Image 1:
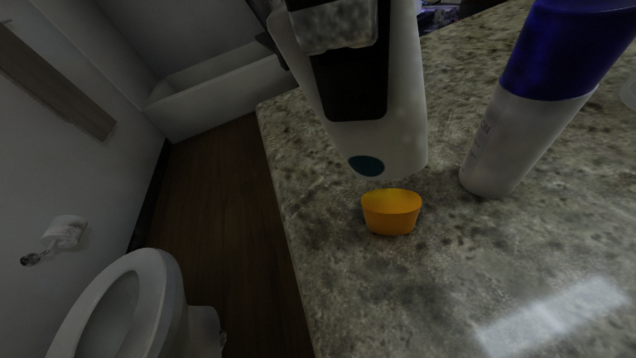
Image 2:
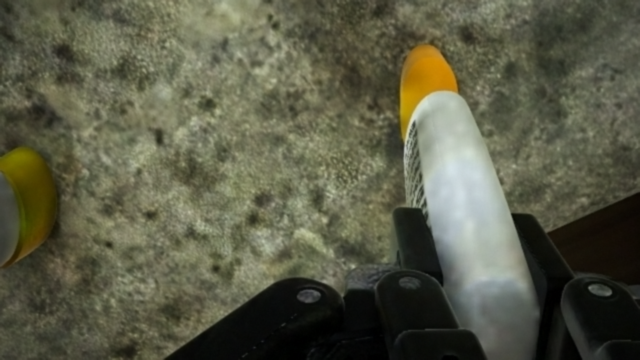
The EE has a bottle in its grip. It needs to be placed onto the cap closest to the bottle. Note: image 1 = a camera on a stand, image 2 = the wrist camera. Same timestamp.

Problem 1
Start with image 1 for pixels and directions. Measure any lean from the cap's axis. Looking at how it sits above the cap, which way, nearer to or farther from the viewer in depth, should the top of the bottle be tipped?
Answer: Away from the viewer
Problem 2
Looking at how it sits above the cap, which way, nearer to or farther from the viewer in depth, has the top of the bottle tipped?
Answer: Toward the viewer
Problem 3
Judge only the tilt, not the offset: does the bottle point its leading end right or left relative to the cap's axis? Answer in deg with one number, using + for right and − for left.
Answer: 12
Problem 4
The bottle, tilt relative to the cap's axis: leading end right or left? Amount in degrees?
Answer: right, 12 degrees
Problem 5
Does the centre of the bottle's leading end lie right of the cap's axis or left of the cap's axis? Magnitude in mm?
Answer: left, 2 mm
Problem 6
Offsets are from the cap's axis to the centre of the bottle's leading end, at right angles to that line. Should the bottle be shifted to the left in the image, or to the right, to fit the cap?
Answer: It should be shifted to the right.
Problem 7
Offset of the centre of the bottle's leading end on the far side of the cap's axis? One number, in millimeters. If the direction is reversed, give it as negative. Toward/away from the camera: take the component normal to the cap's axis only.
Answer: 0
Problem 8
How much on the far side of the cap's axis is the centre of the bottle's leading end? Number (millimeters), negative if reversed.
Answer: 0
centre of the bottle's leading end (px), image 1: (387, 164)
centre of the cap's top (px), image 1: (390, 200)
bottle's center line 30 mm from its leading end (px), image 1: (373, 122)
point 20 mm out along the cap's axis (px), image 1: (390, 182)
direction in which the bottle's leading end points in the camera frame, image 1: [0.45, 0.57, 0.69]
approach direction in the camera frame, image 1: [0.24, 0.63, 0.74]
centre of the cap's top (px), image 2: (429, 112)
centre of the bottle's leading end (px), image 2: (437, 148)
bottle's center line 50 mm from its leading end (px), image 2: (461, 254)
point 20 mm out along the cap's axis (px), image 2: (433, 128)
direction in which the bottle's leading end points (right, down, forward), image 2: [0.03, -0.55, 0.84]
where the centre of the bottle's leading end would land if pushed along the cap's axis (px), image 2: (430, 116)
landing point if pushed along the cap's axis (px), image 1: (387, 200)
